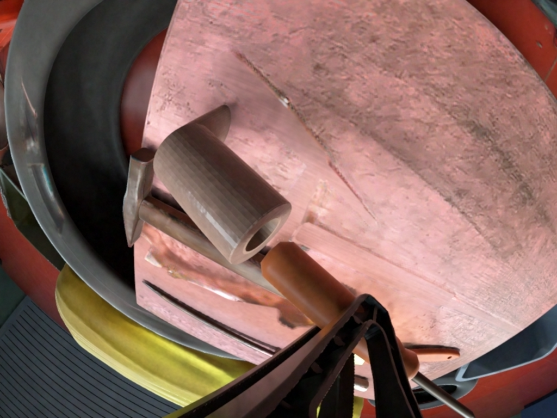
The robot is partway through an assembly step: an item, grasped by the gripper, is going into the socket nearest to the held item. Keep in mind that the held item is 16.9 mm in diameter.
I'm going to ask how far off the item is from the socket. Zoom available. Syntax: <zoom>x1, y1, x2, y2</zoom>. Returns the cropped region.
<zoom>200, 160, 370, 330</zoom>
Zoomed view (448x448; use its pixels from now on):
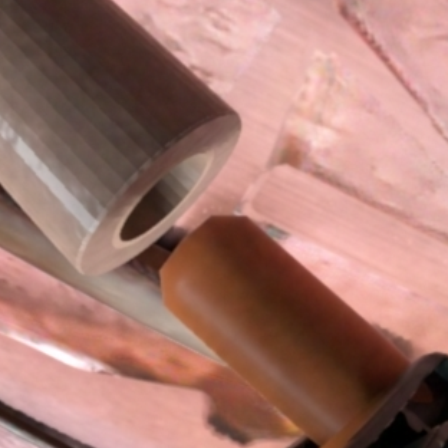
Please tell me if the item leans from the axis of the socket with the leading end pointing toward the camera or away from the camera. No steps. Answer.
toward
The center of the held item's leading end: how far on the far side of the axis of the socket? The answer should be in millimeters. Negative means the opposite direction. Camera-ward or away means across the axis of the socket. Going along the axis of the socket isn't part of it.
-12.5
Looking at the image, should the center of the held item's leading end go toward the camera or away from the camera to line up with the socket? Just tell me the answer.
away
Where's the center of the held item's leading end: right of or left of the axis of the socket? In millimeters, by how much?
left, 2.4 mm
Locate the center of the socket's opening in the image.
(164, 198)
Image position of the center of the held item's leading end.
(182, 239)
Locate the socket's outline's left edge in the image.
(121, 241)
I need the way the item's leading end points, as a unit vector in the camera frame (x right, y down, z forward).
[-0.74, -0.67, 0.06]
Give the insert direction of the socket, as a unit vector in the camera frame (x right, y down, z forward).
[-0.70, -0.66, 0.28]
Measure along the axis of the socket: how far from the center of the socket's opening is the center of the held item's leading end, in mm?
9.0 mm
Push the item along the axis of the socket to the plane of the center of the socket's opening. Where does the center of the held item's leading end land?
(135, 192)
